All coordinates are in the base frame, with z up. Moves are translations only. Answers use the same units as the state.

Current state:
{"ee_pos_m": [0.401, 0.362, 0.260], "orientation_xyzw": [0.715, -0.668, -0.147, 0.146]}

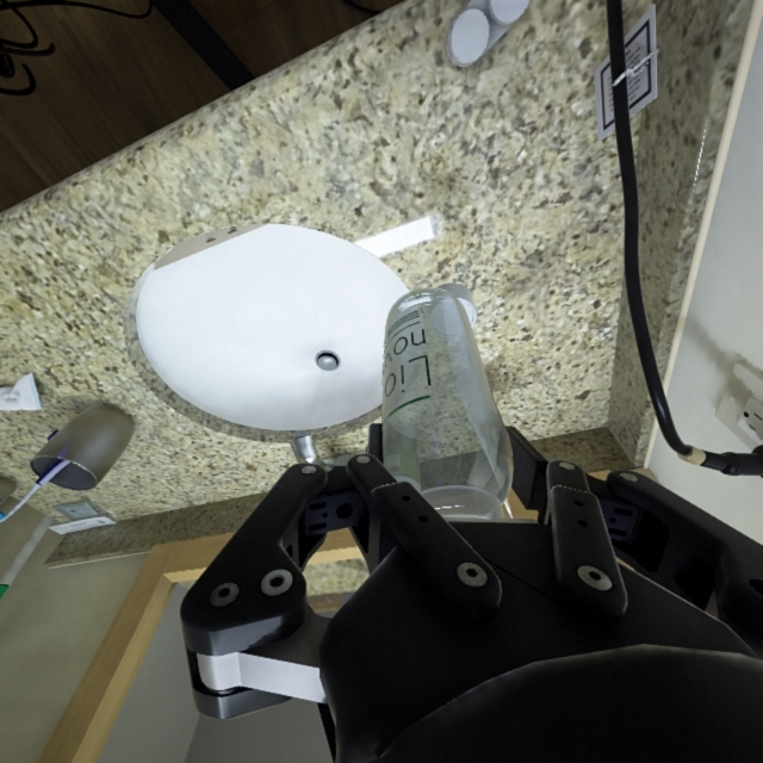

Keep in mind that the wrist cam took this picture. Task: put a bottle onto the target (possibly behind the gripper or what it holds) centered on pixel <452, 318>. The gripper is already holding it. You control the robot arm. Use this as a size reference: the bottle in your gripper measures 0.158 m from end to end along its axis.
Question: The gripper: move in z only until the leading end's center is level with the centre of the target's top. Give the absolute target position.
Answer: [0.401, 0.362, 0.255]
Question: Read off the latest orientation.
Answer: [0.715, -0.668, -0.147, 0.146]
